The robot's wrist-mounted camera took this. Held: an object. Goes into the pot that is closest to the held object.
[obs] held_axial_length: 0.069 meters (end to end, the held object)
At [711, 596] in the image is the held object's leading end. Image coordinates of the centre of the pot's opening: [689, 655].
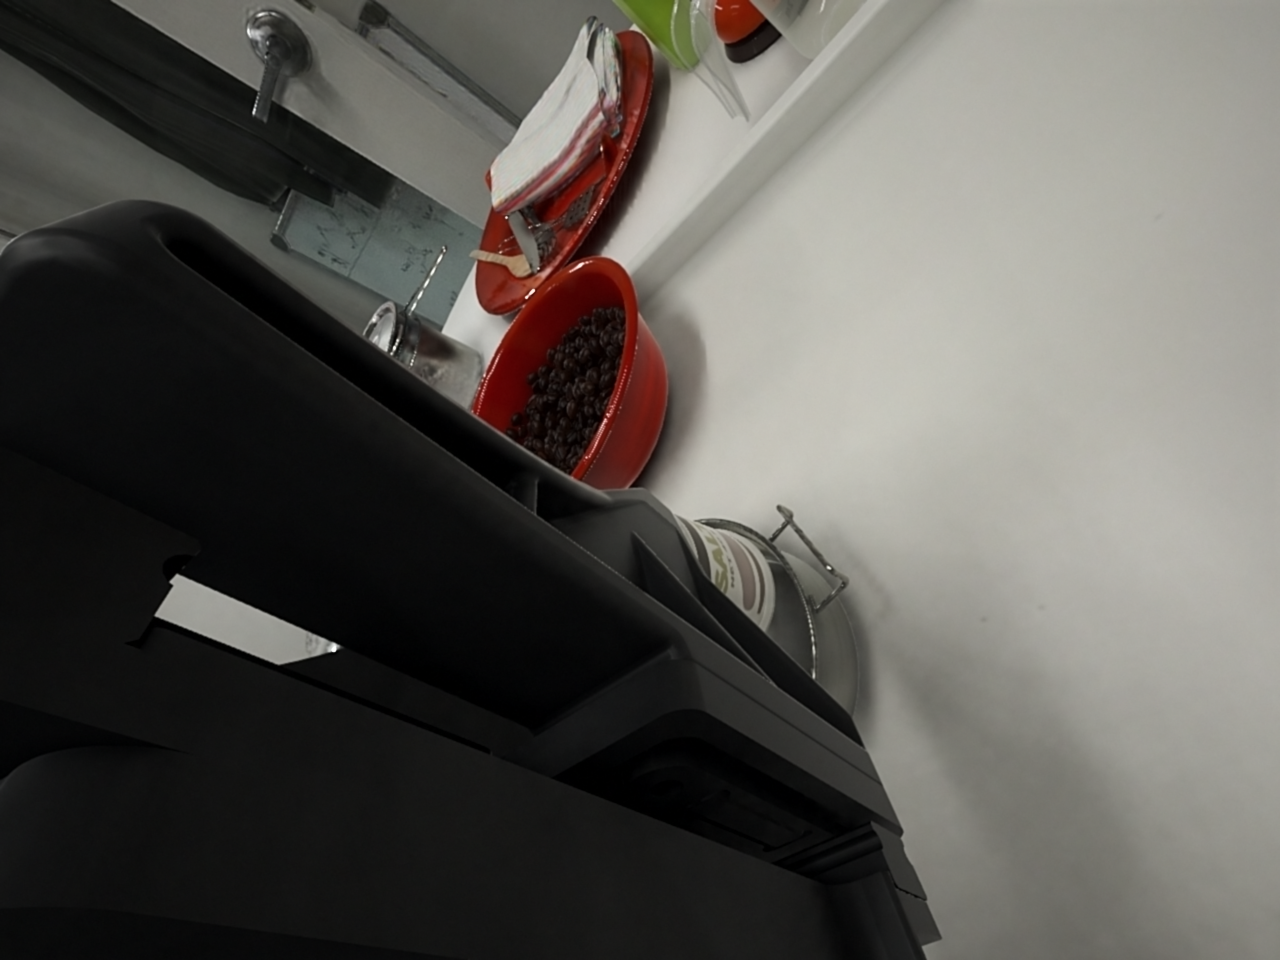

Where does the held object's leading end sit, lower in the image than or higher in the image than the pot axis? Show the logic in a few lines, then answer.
Leading end at [711, 596], pot at [689, 655]
Gap along the axis ≈ 7.5 mm
Pushed straight in, it lands at [725, 599]
Its miss has a component of 61.0 px up in the image
Scale that way ≈ 2.96 px/mm
Offset = 61.0 / 2.96 = 20.6 mm
Final answer: higher

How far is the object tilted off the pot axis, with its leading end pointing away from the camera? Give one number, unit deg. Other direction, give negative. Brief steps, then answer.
If it were straight, the object would be seen about 42° from end-on
It's seen about 27° from end-on
Its rear end leans 42 - 27 = 15° closer to the camera, so its leading end points farther from the camera
Final answer: 15

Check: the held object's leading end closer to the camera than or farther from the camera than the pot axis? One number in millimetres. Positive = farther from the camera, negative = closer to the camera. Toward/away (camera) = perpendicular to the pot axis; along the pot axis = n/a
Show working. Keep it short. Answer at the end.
Leading end at [711, 596], pot at [689, 655]
Gap along the axis ≈ 7.5 mm
Pushed straight in, it lands at [725, 599]
Its miss has a component of 26.8 px closer to the camera
Scale that way ≈ 2.18 px/mm
Offset = 26.8 / 2.18 = 12.3 mm
Final answer: -12.3

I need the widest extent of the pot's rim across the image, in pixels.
290 px

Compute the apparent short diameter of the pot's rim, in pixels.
206 px

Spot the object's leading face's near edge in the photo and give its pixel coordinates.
[775, 606]

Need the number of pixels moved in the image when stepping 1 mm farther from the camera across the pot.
2.1

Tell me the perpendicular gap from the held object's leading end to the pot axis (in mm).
24.0 mm

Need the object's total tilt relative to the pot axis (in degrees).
15°
